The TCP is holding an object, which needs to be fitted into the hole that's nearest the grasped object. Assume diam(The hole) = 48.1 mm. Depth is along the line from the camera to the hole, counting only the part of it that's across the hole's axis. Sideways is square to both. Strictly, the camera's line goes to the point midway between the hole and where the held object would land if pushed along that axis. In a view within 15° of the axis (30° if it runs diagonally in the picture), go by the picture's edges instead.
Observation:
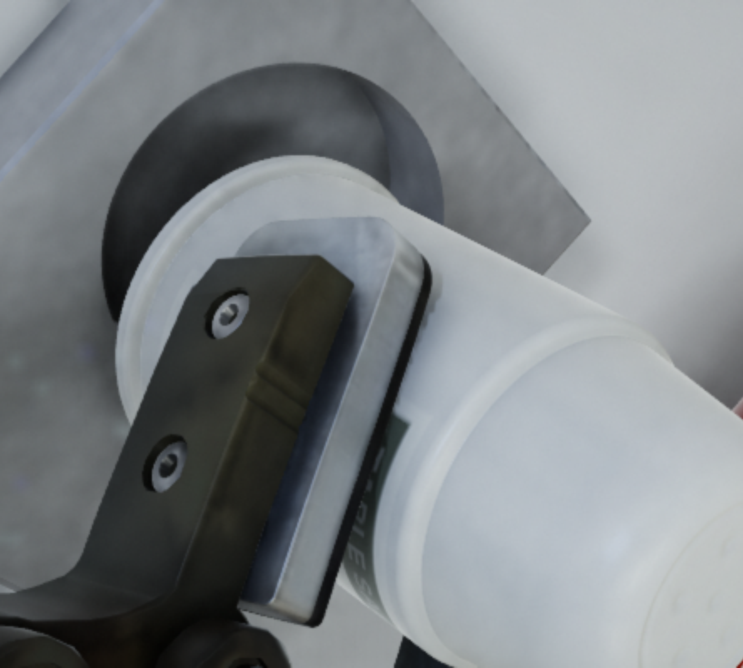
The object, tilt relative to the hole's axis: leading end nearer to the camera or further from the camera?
nearer
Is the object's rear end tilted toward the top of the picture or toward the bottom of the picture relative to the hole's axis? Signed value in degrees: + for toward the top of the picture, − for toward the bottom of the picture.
9
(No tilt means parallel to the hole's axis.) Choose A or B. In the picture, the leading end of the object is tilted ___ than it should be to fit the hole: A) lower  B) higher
A
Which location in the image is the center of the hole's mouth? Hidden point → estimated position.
(284, 245)
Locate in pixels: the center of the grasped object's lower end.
(276, 325)
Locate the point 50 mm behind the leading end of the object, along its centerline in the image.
(543, 495)
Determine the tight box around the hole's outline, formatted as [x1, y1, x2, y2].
[101, 62, 442, 407]
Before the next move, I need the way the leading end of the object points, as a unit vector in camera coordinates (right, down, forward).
[-0.61, -0.34, 0.71]
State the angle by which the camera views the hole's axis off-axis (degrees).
31°
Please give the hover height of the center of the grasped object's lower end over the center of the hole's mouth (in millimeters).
5 mm
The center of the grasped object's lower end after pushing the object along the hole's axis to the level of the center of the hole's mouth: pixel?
(262, 310)
